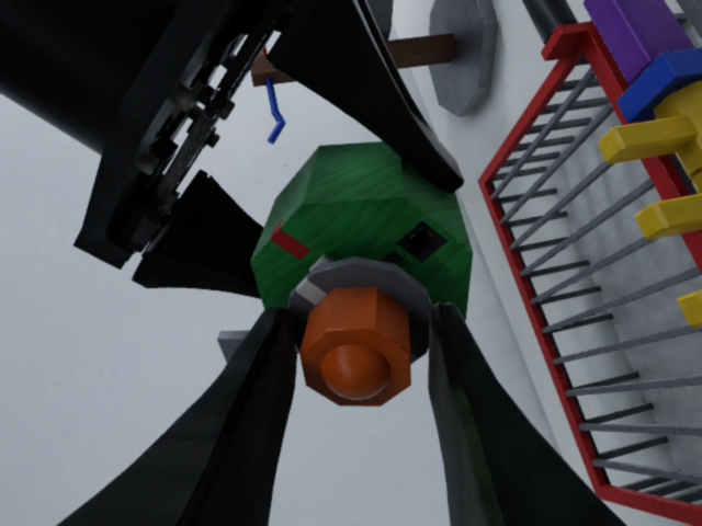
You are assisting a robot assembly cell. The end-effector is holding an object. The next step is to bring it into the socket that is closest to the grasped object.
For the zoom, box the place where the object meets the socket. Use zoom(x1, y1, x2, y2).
zoom(180, 140, 490, 450)
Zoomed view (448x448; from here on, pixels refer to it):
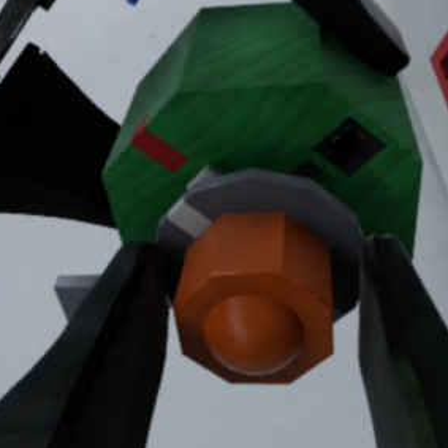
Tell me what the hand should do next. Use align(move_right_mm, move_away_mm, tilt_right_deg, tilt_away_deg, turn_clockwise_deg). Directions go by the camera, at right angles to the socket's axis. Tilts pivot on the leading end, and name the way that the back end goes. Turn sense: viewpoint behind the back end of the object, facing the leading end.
align(-0.2, 3.3, 2, 5, 0)
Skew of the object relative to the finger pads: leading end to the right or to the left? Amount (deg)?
right, 1°
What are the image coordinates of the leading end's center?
(264, 219)
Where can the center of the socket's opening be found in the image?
(263, 219)
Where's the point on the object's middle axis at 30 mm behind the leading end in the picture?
(254, 324)
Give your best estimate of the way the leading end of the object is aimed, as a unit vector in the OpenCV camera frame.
[0.08, -0.53, 0.84]
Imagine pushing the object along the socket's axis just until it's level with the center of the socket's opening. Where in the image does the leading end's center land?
(264, 208)
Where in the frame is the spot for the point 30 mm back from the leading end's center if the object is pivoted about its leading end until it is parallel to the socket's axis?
(259, 335)
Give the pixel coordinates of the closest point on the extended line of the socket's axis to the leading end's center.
(262, 230)
